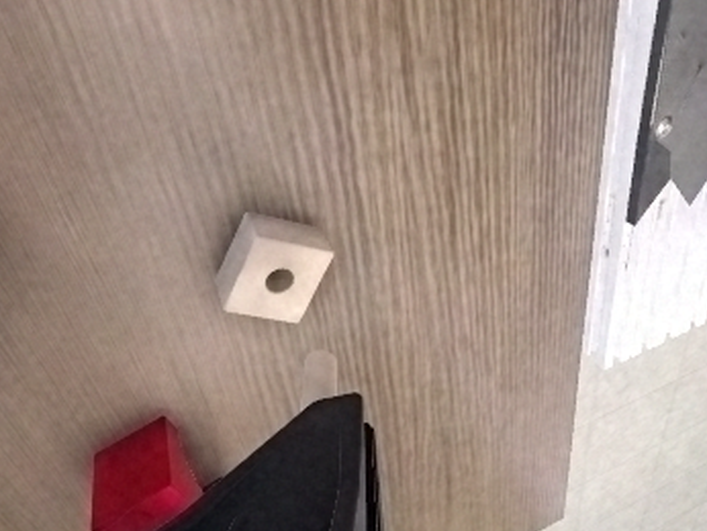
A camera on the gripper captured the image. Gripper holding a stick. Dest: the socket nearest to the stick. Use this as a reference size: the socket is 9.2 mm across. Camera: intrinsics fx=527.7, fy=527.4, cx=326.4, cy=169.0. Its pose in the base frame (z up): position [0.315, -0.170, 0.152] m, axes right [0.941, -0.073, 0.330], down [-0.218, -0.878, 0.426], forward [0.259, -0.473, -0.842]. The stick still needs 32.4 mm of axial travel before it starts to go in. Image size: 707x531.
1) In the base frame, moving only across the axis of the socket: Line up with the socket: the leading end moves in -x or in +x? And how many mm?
-x, 2.7 mm

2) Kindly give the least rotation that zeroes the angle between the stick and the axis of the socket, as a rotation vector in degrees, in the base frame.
[7, 20, 0]

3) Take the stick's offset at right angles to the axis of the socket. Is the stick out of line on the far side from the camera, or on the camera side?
On the far side from the camera, 5.3 mm.

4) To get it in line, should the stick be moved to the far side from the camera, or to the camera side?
To the camera side, 5.3 mm.

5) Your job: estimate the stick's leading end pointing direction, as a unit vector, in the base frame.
[0.34, -0.12, -0.93]

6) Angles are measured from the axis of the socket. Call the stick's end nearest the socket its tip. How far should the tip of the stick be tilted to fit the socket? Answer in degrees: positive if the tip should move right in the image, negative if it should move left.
-18°

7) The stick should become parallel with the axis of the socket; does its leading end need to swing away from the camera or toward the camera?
toward

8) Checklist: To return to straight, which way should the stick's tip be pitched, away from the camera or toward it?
The tip should be pitched 11° toward the camera.

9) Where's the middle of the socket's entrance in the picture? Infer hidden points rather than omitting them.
[279, 281]

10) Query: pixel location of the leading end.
[320, 362]

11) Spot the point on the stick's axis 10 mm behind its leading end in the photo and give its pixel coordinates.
[319, 388]

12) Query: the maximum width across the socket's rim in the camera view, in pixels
29 px

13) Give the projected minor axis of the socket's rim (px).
22 px

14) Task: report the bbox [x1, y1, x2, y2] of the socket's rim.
[265, 269, 293, 293]

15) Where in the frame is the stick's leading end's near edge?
[316, 349]

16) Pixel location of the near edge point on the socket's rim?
[275, 271]

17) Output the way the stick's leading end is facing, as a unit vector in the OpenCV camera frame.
[0.02, -0.36, 0.93]

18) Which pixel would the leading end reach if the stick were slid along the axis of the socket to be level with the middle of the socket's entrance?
[289, 290]

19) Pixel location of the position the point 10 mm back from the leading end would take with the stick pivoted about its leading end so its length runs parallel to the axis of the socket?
[332, 389]

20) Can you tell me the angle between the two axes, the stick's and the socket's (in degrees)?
21 degrees
